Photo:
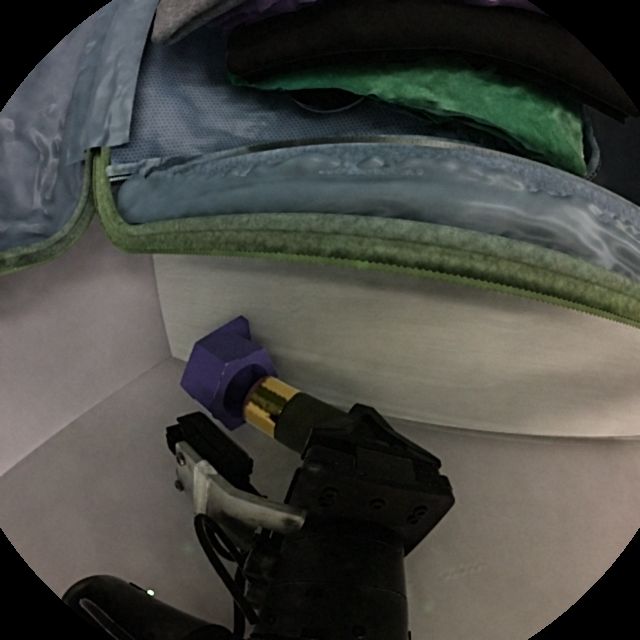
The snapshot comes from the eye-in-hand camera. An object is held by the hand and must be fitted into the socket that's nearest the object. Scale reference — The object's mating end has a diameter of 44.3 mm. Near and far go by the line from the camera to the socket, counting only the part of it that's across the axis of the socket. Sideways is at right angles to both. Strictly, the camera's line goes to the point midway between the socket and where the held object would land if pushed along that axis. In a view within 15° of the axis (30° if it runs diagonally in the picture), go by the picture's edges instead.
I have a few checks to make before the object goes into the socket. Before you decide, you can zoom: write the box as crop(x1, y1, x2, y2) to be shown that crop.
crop(190, 290, 350, 450)
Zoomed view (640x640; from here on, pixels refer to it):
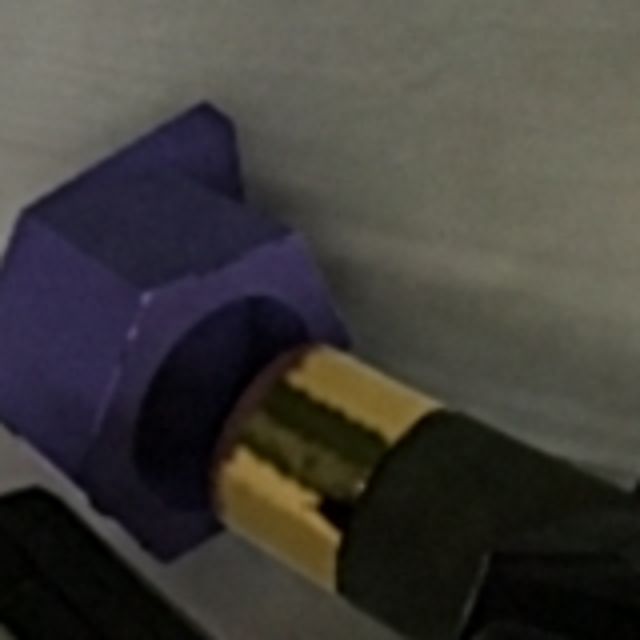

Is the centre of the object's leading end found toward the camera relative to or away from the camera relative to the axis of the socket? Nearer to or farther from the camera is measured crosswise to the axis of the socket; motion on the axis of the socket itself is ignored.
Away

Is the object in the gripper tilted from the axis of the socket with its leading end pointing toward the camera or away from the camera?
Toward

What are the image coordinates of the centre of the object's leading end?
[276, 434]

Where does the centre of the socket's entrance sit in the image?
[228, 406]

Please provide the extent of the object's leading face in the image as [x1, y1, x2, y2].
[206, 341, 339, 525]

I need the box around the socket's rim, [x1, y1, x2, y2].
[133, 295, 311, 511]

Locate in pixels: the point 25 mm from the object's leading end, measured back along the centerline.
[371, 489]

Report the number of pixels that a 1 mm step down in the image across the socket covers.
4.8

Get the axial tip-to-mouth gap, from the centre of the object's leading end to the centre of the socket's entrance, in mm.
4.1

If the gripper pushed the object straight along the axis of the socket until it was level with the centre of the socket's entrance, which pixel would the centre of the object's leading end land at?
[263, 426]

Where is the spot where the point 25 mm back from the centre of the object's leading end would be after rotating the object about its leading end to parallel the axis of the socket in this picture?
[364, 489]
